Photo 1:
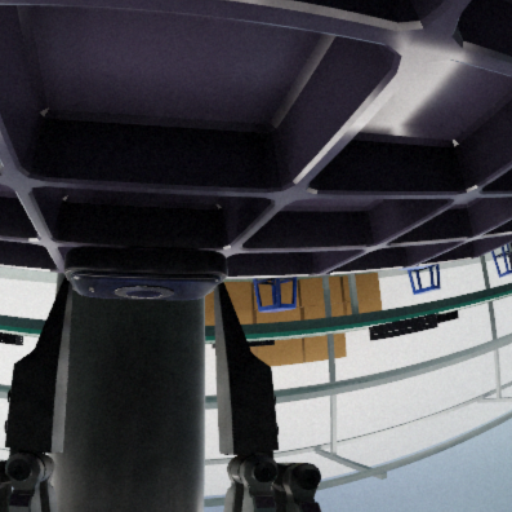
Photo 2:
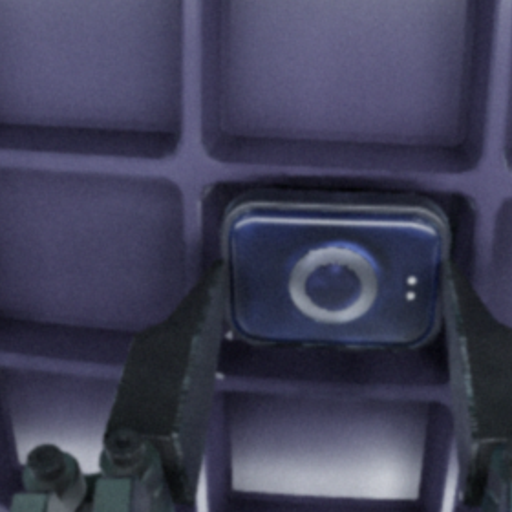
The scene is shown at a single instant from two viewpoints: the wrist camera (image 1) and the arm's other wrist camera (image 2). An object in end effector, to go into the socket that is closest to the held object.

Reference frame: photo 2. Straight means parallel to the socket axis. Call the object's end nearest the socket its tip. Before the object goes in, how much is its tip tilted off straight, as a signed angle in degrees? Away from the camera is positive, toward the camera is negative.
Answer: -4°

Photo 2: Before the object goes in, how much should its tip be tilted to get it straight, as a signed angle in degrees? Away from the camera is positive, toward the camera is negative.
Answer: +4°

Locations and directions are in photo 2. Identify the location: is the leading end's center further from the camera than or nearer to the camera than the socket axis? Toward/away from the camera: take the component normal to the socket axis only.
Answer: Nearer

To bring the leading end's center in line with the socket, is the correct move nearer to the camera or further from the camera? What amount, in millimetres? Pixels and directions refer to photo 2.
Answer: Further, 12.3 mm

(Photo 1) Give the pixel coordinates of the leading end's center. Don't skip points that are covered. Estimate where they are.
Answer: x=144, y=263

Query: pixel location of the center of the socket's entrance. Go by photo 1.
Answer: x=147, y=226

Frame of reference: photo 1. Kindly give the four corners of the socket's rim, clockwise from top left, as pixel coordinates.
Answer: x=25, y=185, x=280, y=198, x=226, y=250, x=52, y=243

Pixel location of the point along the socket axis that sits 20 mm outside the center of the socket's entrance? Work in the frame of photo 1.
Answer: x=146, y=288

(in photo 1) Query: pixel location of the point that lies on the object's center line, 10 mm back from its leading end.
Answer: x=144, y=292

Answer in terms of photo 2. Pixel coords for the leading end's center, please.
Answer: x=334, y=264

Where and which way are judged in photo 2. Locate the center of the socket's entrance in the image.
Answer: x=334, y=292

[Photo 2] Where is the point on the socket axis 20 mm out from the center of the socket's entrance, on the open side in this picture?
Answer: x=332, y=332

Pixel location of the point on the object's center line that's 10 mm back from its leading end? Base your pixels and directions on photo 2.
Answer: x=333, y=286

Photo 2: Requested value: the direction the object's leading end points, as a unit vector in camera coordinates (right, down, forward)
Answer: [0.03, -0.32, 0.95]

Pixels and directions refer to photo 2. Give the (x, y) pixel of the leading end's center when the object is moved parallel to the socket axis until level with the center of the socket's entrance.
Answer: x=335, y=248

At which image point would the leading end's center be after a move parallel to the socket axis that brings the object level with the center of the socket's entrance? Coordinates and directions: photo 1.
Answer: x=145, y=237

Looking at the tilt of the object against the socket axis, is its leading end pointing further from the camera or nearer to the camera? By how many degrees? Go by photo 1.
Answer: Further, 3 degrees

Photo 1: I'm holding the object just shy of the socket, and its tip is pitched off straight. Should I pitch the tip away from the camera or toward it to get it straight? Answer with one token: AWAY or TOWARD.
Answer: TOWARD
